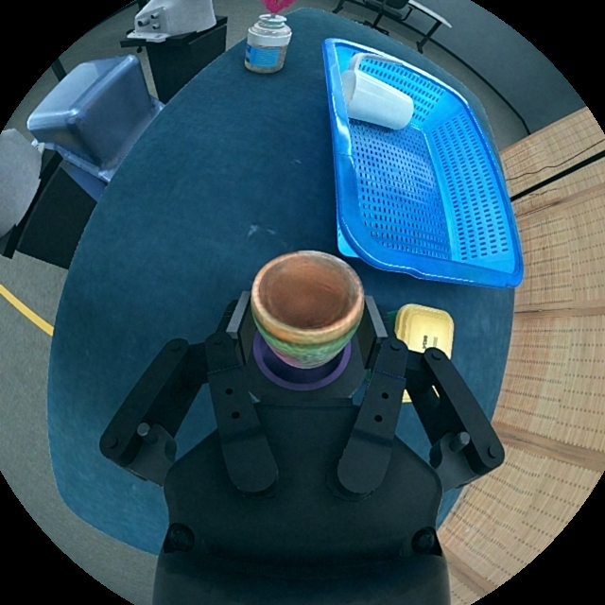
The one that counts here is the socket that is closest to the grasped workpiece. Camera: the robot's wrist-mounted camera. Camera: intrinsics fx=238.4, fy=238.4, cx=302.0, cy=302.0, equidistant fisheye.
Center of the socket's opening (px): [302, 342]
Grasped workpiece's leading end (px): [305, 338]
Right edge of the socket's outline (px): [344, 344]
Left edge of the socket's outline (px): [259, 340]
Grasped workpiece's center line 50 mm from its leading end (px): [308, 288]
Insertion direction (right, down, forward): [-0.02, 0.59, 0.81]
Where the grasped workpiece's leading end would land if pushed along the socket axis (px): [305, 343]
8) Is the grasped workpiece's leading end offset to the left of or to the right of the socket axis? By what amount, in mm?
Right, 2.4 mm
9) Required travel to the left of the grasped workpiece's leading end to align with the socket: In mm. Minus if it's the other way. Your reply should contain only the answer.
2.4
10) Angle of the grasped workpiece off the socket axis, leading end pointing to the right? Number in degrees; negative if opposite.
1
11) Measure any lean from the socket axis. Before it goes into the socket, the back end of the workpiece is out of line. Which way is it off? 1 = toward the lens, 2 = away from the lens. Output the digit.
2
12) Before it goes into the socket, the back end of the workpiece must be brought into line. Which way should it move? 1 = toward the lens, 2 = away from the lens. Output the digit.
1
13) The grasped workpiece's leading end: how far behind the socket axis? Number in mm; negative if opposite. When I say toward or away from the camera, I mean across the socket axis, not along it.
-0.3
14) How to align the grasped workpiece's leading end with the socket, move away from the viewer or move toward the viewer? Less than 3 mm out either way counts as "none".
none
